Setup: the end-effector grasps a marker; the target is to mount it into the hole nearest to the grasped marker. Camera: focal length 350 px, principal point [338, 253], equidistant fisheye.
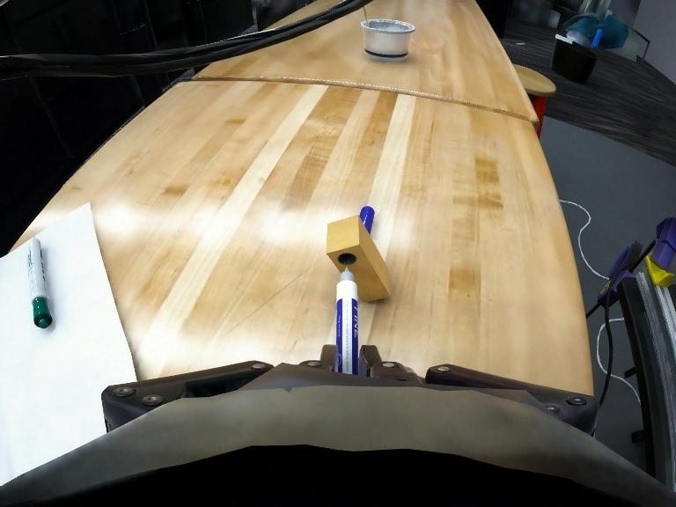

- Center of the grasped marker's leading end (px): [346, 267]
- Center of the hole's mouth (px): [347, 259]
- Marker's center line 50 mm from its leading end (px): [347, 339]
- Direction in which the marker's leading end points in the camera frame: [0.01, -0.72, 0.69]
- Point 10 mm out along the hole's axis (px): [347, 272]
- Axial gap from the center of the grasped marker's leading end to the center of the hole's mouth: 3.8 mm
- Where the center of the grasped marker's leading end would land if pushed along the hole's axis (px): [346, 262]

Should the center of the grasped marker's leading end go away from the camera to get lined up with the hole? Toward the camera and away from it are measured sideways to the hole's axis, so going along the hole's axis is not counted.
No

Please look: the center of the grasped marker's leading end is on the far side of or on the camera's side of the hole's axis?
Far side

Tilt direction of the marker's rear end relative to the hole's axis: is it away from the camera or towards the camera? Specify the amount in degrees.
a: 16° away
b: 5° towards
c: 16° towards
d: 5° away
b

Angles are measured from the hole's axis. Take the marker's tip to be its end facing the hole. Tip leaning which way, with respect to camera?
Away from the camera.
